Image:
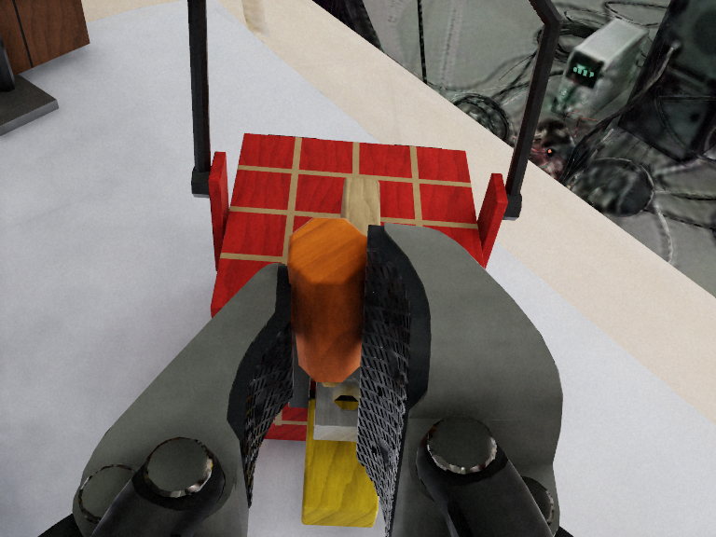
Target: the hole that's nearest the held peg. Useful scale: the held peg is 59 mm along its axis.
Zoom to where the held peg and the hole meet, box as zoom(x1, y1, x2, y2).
zoom(230, 310, 410, 490)
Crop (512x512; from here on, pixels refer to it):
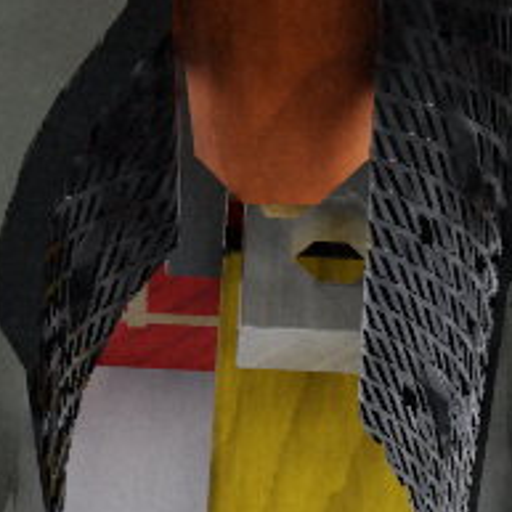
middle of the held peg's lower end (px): (284, 200)
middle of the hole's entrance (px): (336, 239)
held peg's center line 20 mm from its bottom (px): (282, 101)
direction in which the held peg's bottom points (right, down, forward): [-0.03, 0.51, 0.86]
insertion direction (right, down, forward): [-0.09, 0.68, 0.73]
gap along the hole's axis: 9 mm
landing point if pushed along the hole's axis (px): (277, 258)
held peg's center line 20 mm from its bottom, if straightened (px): (300, 52)

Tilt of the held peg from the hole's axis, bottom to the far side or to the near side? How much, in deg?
13 degrees to the far side

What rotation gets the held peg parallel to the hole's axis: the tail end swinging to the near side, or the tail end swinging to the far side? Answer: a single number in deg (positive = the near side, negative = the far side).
-13

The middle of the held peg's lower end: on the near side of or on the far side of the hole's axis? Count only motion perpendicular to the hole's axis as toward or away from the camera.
near side
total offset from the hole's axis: 5 mm
